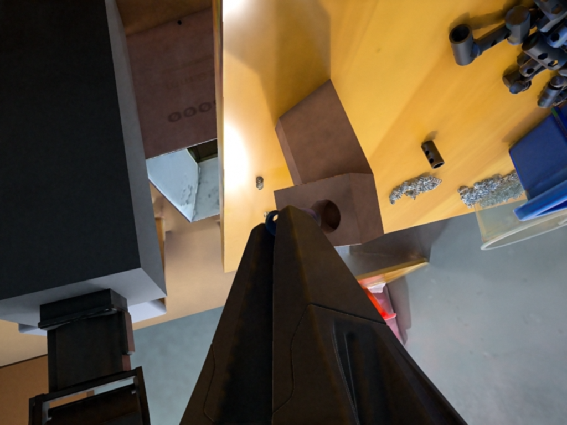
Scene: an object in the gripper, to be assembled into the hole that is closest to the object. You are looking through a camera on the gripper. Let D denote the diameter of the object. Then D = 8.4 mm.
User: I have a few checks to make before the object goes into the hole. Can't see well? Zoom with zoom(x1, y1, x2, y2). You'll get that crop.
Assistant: zoom(270, 160, 380, 270)
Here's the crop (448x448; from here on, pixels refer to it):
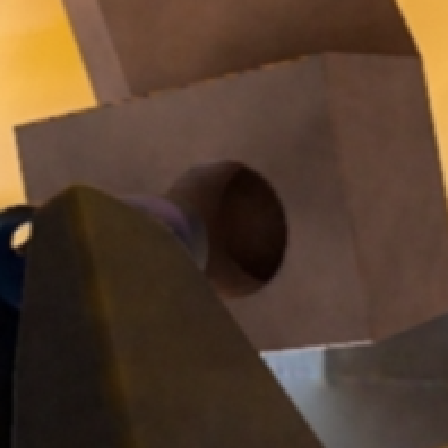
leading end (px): (167, 243)
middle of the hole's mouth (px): (221, 230)
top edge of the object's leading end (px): (158, 192)
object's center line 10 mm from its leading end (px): (92, 254)
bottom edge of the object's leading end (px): (176, 295)
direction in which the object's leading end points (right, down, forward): [0.63, -0.06, 0.77]
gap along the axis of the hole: 4.9 mm
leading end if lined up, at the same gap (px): (193, 235)

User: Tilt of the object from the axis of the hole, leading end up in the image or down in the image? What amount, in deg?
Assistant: 2° down

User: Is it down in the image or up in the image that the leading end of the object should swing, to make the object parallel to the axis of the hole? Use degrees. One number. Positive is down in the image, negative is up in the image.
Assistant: -2

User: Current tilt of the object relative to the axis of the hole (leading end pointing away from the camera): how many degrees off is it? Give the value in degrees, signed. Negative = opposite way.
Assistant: -5

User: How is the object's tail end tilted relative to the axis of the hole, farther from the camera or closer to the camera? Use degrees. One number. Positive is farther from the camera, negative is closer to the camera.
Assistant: +5

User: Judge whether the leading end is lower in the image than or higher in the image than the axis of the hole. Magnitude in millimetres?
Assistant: 0.3 mm lower

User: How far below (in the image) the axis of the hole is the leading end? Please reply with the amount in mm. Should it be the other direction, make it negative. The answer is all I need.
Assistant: +0.3

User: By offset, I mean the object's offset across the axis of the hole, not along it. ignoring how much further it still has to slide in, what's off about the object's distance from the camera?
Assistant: it's too far
